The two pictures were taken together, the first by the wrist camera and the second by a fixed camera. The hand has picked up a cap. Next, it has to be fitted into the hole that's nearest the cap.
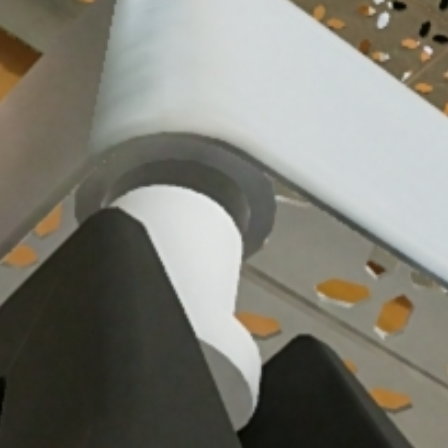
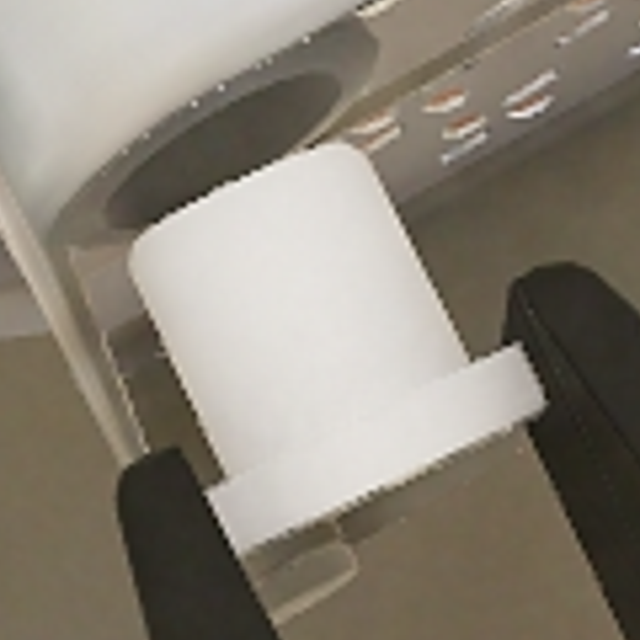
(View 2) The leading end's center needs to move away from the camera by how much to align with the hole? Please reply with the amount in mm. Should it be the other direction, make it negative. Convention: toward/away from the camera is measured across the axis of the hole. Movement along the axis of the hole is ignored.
+0.4
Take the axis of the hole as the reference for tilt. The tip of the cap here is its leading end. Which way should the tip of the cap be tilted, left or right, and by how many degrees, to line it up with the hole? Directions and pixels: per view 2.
Left, 5 degrees
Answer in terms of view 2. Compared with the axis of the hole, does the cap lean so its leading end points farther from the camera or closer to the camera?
closer
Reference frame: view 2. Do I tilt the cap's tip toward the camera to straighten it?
No.
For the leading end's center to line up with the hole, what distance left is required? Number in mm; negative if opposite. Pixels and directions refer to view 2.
-0.5
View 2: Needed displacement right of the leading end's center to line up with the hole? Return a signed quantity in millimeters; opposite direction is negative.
+0.5
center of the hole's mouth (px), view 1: (175,214)
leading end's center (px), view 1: (172,230)
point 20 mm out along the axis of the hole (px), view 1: (166,410)
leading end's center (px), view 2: (239,196)
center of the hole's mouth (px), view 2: (222,150)
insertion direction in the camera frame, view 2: [-0.49, -0.83, 0.26]
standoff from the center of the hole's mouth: 2.6 mm
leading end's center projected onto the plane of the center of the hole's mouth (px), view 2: (213,153)
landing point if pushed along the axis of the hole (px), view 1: (173,210)
